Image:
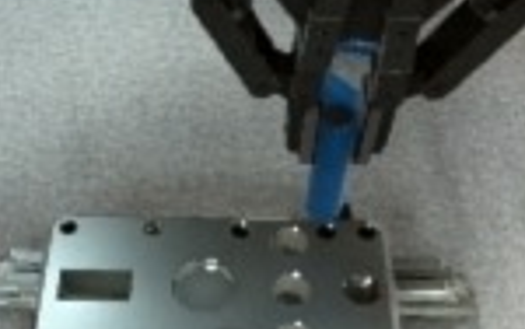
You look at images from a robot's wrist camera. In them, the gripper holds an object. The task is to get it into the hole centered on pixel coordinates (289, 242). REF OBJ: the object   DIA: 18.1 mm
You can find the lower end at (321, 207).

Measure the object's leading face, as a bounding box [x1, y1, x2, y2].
[303, 194, 340, 221]
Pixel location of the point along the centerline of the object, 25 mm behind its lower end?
(327, 174)
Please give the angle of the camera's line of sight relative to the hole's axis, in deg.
37.3
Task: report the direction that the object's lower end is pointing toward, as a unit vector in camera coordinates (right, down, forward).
[0.04, 0.60, 0.80]
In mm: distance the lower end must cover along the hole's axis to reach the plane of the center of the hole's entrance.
Can't tell exactly from this far: roughly 11 to 57 mm. A closer look would settle it.
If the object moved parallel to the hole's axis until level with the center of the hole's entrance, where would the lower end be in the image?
(316, 239)
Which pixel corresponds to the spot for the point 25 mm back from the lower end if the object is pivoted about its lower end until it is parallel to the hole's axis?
(327, 174)
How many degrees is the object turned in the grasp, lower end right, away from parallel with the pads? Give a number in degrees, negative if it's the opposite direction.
0.2
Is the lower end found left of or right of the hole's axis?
right
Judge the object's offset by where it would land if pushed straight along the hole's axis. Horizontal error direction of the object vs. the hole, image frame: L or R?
R
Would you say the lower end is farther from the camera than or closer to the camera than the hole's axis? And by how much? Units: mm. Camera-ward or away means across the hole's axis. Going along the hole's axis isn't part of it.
Unclear from this view: probably between 0 mm and 10 mm farther. I'd look again from closer, or from another side.
